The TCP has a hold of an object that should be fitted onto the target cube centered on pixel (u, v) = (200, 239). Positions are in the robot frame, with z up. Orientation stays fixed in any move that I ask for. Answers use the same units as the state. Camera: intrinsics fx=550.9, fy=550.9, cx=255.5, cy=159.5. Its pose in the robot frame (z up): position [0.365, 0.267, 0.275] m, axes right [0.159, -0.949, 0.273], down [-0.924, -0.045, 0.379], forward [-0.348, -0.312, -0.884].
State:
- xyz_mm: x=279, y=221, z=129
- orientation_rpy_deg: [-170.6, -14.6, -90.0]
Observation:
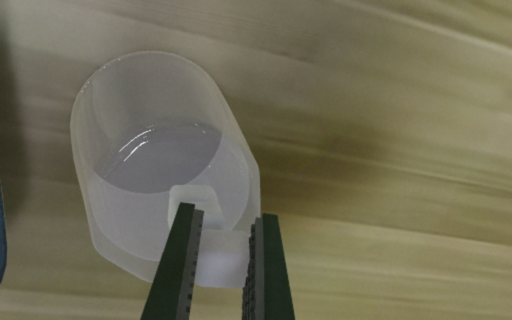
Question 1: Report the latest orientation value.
[-170.6, -14.6, -90.0]

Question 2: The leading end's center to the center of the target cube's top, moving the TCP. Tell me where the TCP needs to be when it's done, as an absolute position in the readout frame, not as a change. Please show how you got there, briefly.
Now at x=279, y=221, z=129
Move by x=-1, y=6, z=-5
x: 279 - 1 = 278
y: 221 + 6 = 227
z: 129 - 5 = 124
=> x=278, y=227, z=124
